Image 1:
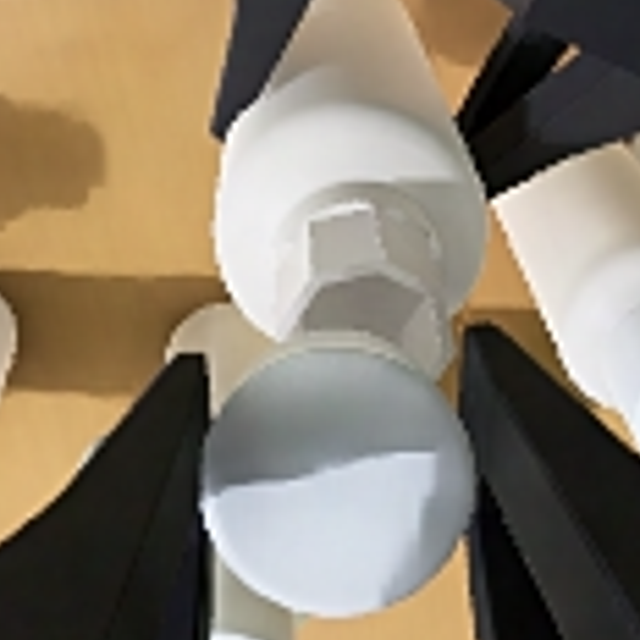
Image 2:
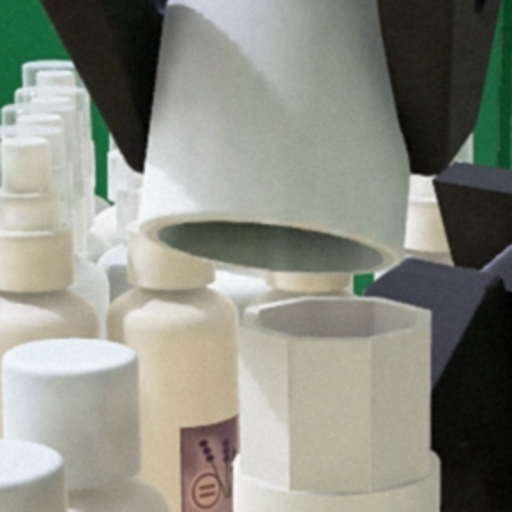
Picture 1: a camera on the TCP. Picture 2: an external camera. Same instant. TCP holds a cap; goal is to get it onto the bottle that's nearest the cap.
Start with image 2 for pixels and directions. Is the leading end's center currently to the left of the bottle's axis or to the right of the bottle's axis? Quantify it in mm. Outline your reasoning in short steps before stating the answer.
Leading end at (271, 248), bottle at (337, 317)
Gap along the axis ≈ 8.2 mm
Pushed straight on, it lands at (271, 332)
Its miss has a component of 65.7 px left
Scale that way ≈ 10.3 px/mm
Offset = 65.7 / 10.3 = 6.4 mm
So: 6.4 mm left
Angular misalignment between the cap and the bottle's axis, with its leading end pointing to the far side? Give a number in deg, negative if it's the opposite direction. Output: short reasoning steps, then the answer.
If it were straight, the cap would be seen about 78° from end-on
It's seen about 101° from end-on
Its tail end leans 101 - 78 = 23° to the far side, so its leading end points to the near side
So: -23
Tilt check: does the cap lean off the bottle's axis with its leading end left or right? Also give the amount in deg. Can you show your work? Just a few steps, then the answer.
Leading end at (271, 248)
20 mm back along its center line: (292, 45)
If it were straight, that would be at (270, 34)
The difference has a component of 21.0 px right
At about 10.71 px/mm, that's 21.0 / 10.71 = 2.0 mm
Its tail end leans asin(2.0 / 20) = 6° that way, so its leading end points left
So: 6° left
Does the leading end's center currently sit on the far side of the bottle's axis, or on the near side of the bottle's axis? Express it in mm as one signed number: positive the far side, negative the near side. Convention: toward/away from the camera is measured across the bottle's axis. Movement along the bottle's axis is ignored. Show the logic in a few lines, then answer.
Image 2: leading end at (271, 248), bottle at (337, 317)
Image 1: leading end at (334, 446), bottle at (367, 342)
Let g be the gap along the axis, d the offset away from image 2's camera, and s the offset to the right in image 2
s ≈ -6.4 mm
In image 2 it looks 6.5 mm out along the axis: 0.97 g + 0.23 d = 6.5
In image 1 it looks 10.4 mm out along the axis: 0.47 g - 0.87 d - 0.16 s = 10.4
Solving: g = 8.2 mm, d = -6.3 mm
So: -6.3
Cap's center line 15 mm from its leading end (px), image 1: (336, 471)
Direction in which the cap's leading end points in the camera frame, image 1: [-0.03, 0.07, 1.00]
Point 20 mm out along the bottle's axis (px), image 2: (338, 115)
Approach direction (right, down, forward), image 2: [-0.03, 0.96, 0.27]
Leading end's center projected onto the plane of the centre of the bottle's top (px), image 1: (331, 407)
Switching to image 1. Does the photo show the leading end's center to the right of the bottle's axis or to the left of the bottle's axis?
Left
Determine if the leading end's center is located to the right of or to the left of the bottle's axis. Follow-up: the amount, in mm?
4.8 mm left
